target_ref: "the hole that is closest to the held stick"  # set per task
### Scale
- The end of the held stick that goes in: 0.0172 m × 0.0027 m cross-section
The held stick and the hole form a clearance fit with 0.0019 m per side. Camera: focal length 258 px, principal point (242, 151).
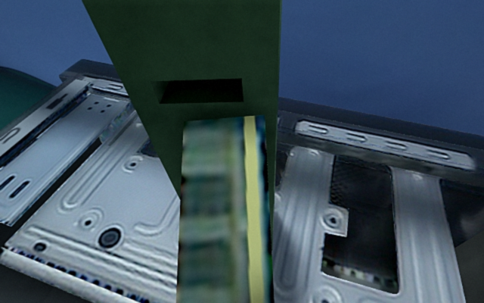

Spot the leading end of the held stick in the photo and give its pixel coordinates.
(224, 120)
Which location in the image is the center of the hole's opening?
(198, 91)
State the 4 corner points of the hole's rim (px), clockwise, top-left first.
(150, 81), (241, 78), (243, 101), (159, 104)
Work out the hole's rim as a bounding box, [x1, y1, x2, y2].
[150, 78, 243, 104]
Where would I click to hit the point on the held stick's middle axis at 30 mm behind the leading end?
(226, 274)
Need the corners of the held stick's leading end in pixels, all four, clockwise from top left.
(183, 120), (264, 114), (265, 119), (187, 125)
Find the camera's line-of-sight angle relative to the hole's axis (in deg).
38.1 degrees
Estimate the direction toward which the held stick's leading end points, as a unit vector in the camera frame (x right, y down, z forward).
[-0.03, -0.96, 0.27]
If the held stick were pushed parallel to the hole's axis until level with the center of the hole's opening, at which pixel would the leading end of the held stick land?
(228, 94)
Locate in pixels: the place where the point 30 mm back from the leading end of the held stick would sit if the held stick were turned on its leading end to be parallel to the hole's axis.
(202, 268)
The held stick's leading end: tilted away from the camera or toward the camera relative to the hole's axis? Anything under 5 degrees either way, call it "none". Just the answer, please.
Toward
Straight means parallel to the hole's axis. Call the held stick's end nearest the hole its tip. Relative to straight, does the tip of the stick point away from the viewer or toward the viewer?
toward
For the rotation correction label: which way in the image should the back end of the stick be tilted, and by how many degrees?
Left, 10.6°
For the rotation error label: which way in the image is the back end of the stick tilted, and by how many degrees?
Right, 10.6°
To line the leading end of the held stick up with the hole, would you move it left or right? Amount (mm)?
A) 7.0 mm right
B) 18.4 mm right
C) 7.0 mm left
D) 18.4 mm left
C
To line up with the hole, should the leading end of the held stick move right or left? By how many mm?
Left, 7.0 mm
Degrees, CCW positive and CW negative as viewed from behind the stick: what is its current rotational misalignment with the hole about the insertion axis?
1.6°
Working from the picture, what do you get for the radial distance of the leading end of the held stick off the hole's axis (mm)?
7.2 mm
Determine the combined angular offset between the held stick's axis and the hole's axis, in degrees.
25.8 degrees
